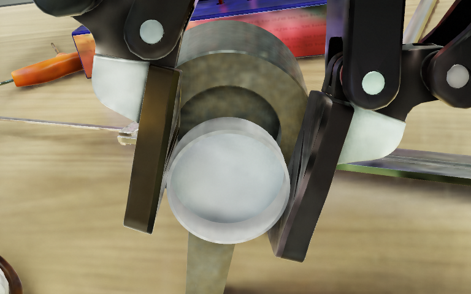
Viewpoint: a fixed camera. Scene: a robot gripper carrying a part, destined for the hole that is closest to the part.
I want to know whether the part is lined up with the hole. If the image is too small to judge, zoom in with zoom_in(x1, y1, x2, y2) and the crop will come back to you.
zoom_in(120, 64, 350, 294)
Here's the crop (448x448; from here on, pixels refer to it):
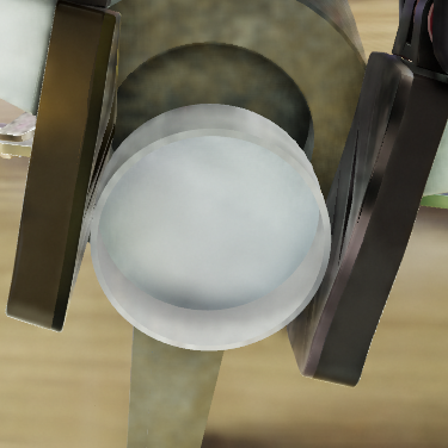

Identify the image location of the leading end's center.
(208, 207)

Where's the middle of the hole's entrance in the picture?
(208, 140)

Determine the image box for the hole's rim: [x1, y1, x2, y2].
[103, 42, 314, 232]

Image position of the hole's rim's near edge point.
(207, 42)

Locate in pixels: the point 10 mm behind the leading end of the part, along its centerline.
(210, 238)

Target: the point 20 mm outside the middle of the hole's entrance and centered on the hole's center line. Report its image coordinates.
(209, 211)

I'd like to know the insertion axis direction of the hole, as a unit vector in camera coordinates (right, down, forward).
[-0.02, -0.45, 0.89]

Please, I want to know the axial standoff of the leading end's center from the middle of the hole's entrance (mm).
18.6 mm

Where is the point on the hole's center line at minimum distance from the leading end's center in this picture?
(209, 205)

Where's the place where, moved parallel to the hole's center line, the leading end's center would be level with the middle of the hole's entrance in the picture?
(207, 142)

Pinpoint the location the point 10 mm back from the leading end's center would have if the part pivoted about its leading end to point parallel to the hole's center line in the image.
(209, 248)

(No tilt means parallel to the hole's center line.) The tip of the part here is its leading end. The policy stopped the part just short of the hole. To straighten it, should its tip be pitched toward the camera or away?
Its tip should be pitched toward the camera.

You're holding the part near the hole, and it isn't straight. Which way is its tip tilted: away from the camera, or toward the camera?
away

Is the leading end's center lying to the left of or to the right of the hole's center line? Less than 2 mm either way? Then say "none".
none

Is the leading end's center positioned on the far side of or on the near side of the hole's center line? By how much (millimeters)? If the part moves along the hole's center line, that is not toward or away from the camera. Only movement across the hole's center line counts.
Far side, 0.2 mm

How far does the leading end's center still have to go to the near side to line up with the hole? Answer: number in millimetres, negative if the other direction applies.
0.2
